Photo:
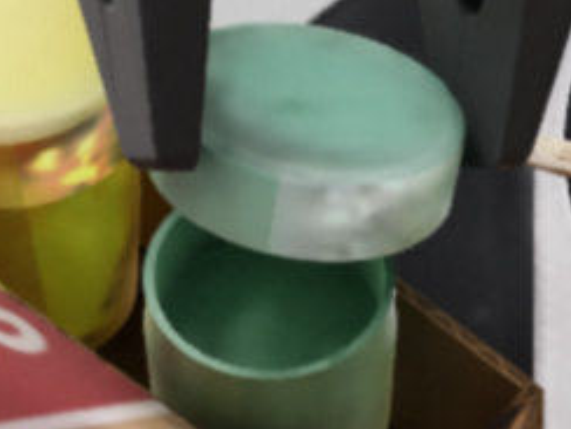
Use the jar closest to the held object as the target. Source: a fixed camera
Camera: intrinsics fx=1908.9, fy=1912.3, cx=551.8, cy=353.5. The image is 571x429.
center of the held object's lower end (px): (300, 173)
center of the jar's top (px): (270, 273)
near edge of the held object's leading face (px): (310, 262)
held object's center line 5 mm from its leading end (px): (307, 131)
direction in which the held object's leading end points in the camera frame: [-0.22, 0.78, 0.58]
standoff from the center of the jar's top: 7 mm
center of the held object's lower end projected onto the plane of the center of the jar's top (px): (300, 218)
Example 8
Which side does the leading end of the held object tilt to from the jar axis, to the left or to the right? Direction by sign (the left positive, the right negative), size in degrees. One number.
8
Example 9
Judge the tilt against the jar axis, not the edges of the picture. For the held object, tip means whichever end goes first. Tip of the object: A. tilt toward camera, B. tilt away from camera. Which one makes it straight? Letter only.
B
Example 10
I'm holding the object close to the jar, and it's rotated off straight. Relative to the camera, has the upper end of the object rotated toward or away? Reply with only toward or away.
away
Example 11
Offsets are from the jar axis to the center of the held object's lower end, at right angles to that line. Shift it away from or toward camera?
Toward
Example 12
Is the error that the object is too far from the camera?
Yes
